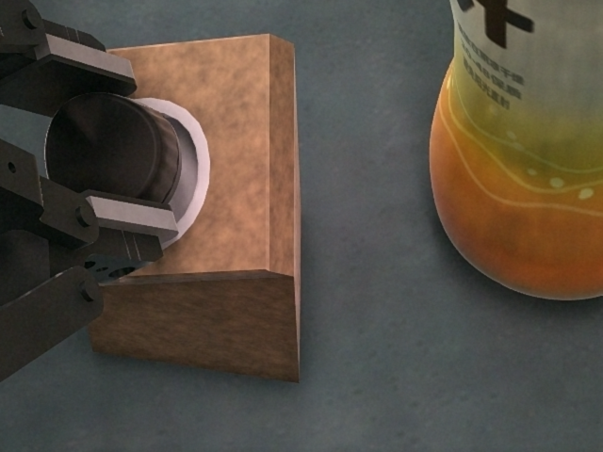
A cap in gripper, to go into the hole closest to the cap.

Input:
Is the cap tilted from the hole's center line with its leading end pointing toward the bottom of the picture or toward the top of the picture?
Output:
down

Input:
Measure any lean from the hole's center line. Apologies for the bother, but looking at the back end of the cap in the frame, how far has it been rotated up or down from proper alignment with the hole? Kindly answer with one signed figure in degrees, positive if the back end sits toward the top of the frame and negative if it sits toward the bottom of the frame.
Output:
+6°

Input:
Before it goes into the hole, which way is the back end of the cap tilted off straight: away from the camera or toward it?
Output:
The back end is tilted 9° toward the camera.

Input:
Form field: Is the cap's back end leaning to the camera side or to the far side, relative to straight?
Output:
The back end leans 9° to the camera side.

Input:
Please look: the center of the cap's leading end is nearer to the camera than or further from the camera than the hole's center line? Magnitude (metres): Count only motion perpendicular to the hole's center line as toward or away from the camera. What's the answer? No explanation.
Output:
further, 0.0016 m

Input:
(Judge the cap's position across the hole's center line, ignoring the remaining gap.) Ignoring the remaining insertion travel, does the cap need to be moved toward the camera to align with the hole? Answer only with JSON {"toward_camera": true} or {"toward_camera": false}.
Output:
{"toward_camera": true}

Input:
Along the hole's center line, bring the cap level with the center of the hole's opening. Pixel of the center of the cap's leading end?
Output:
(134, 169)

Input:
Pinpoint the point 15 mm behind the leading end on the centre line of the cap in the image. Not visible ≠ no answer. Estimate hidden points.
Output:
(100, 153)

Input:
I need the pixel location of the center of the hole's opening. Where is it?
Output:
(138, 175)

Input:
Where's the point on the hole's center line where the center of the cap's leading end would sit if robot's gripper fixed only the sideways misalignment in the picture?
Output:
(126, 171)

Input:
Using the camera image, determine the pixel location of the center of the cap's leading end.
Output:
(121, 166)

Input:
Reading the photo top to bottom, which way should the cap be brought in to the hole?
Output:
Toward the bottom

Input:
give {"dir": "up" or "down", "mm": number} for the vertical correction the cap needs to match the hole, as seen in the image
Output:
{"dir": "down", "mm": 1.0}
